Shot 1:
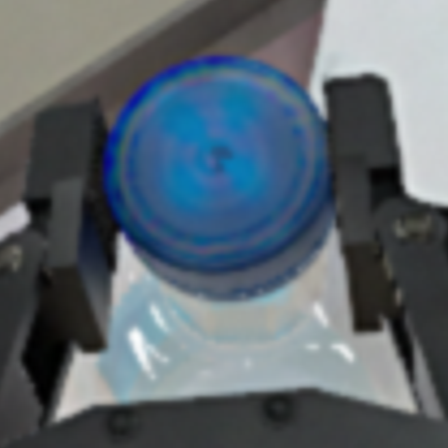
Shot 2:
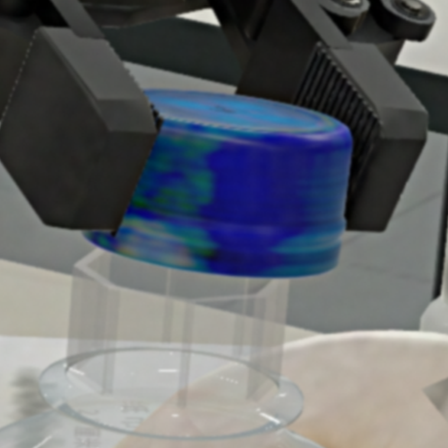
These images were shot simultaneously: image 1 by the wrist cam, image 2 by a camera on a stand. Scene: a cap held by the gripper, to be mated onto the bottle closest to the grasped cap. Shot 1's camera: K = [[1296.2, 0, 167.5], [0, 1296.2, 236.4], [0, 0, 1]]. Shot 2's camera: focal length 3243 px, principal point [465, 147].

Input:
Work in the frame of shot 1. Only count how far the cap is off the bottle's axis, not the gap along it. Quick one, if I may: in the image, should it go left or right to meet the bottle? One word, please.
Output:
right
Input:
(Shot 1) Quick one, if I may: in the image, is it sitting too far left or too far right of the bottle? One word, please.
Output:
left
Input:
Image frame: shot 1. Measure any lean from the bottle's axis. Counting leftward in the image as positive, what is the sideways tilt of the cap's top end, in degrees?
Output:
4.9°
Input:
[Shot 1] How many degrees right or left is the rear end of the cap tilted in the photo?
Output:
4.9° left.
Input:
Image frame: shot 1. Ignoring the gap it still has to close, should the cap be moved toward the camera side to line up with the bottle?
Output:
Yes
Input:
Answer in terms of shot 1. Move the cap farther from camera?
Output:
No
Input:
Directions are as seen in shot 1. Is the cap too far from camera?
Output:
Yes
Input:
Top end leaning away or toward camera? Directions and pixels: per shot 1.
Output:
toward
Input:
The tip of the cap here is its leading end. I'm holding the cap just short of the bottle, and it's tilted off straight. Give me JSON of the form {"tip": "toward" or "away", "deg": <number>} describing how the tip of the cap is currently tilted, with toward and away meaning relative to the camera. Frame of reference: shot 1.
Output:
{"tip": "away", "deg": 2.7}
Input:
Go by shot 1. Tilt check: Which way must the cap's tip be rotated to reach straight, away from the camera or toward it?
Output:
The tip must be rotated 2.7° toward the camera.
